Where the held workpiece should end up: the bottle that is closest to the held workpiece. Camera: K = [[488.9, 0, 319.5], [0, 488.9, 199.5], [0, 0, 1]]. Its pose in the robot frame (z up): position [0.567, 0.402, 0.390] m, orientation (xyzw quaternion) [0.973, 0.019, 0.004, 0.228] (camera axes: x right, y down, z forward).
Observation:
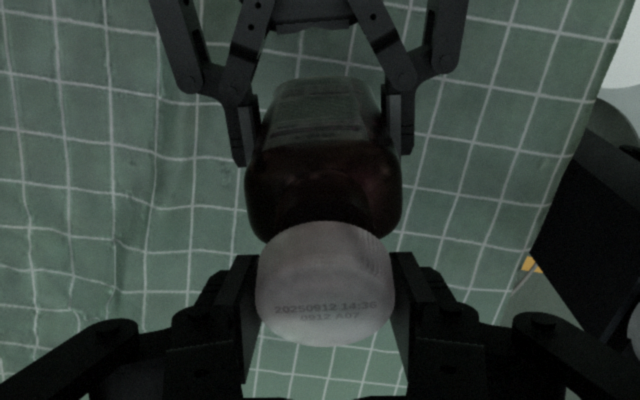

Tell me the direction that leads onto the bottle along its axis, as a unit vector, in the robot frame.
[0.00, 0.00, -1.00]
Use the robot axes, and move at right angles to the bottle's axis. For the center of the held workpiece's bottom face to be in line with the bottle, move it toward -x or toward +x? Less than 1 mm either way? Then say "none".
none
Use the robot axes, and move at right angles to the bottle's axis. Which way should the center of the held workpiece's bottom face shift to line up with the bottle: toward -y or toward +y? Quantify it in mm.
2.9 mm +y
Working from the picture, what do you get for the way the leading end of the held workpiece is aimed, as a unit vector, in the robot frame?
[-0.02, 0.24, -0.97]
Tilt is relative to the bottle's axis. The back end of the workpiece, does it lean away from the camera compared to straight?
Yes
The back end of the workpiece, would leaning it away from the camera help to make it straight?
No
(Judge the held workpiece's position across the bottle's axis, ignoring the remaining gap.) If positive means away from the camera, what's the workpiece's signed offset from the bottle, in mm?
+2.9 mm
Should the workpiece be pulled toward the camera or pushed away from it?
pulled
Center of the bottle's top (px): (324, 244)
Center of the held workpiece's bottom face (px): (324, 268)
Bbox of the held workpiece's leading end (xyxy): [258, 219, 390, 309]
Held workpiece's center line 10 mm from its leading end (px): (324, 293)
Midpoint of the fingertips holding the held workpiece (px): (324, 289)
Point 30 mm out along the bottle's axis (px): (325, 302)
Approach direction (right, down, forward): [0.00, -0.44, 0.90]
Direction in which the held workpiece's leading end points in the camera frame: [-0.01, -0.65, 0.76]
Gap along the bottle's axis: 9.3 mm
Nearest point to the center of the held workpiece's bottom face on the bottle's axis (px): (324, 260)
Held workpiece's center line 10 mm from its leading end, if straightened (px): (324, 287)
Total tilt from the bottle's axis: 14°
